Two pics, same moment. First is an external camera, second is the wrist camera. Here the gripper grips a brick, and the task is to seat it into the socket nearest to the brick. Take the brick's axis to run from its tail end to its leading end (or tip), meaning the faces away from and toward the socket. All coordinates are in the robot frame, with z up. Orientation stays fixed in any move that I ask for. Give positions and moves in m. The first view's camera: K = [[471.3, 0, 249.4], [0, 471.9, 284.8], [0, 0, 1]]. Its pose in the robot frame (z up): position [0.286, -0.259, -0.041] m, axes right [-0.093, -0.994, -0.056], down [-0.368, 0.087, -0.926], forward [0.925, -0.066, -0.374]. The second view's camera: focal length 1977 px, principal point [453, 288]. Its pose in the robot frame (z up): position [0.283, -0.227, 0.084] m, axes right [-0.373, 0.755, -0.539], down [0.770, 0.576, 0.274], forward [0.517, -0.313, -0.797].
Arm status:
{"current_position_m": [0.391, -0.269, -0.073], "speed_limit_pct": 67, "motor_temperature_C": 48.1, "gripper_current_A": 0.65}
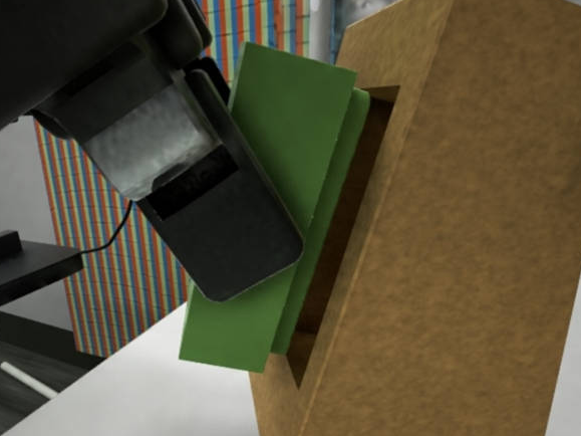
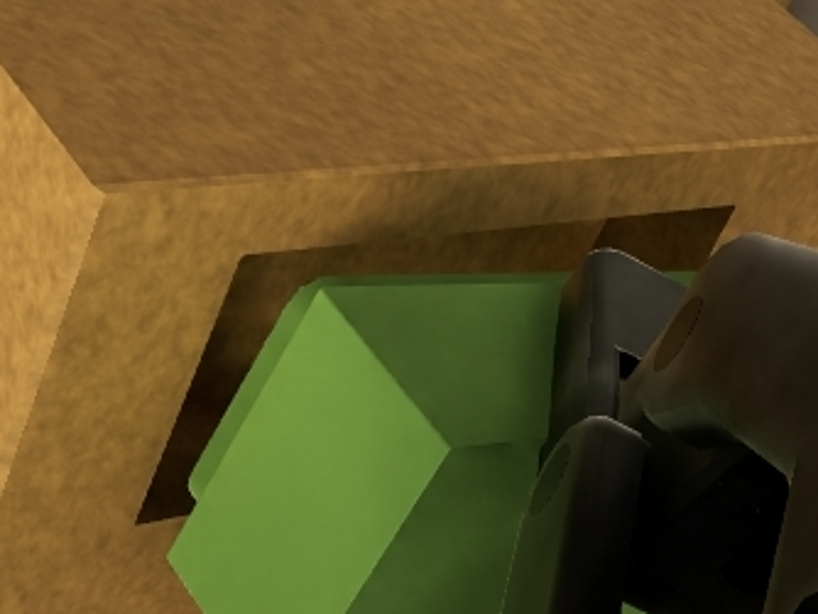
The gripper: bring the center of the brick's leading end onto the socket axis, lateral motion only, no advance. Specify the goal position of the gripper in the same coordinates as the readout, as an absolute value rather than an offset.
[0.392, -0.268, -0.075]
